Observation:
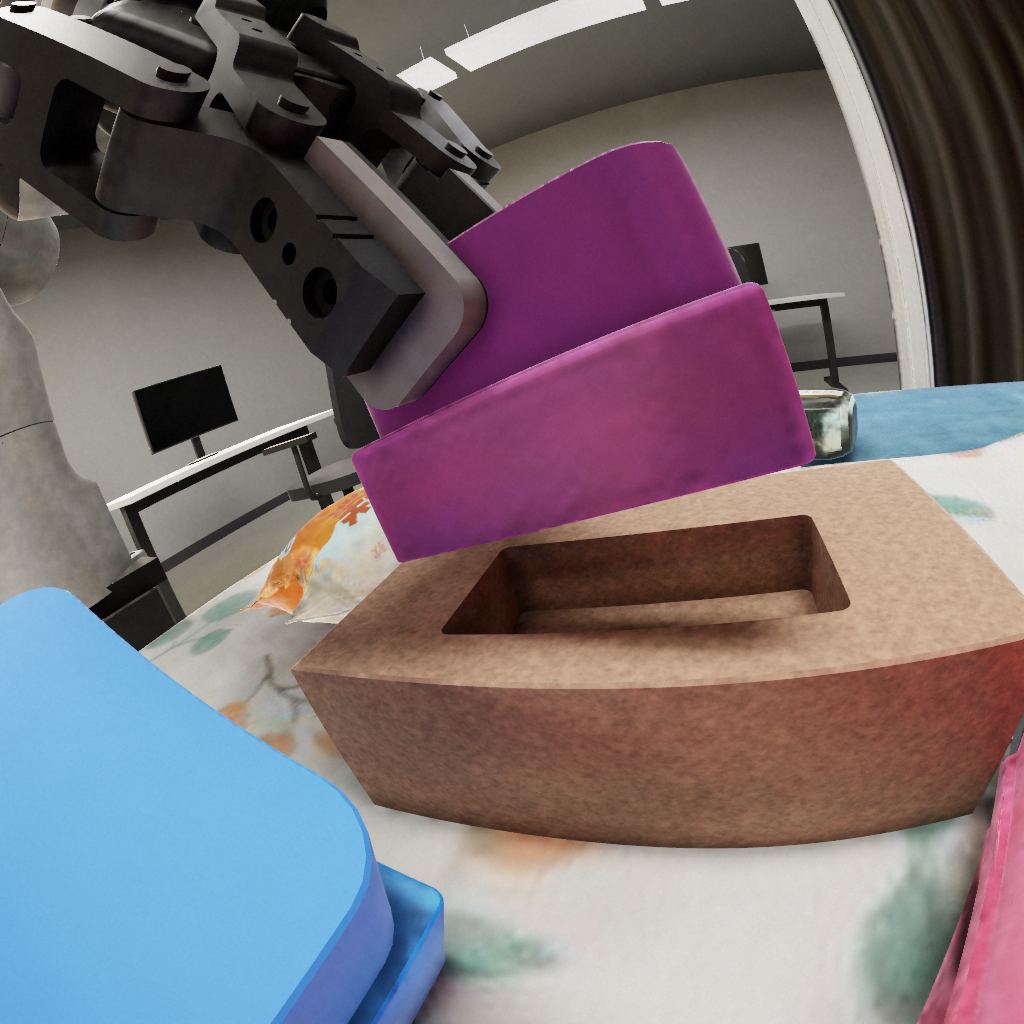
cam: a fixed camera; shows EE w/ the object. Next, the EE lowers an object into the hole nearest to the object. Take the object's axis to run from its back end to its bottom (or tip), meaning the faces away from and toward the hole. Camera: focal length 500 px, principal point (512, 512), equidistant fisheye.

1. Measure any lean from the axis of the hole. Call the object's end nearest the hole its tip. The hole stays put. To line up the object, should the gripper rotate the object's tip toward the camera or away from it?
Rotate the tip 5.6° away from the camera.
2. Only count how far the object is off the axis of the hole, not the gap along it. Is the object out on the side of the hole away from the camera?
No
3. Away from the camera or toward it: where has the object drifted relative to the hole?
Toward it
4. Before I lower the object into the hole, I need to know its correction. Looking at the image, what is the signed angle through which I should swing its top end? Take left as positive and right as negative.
-8.6°
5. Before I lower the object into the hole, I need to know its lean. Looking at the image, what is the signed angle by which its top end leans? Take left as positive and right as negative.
8.6°
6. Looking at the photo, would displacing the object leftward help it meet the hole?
No
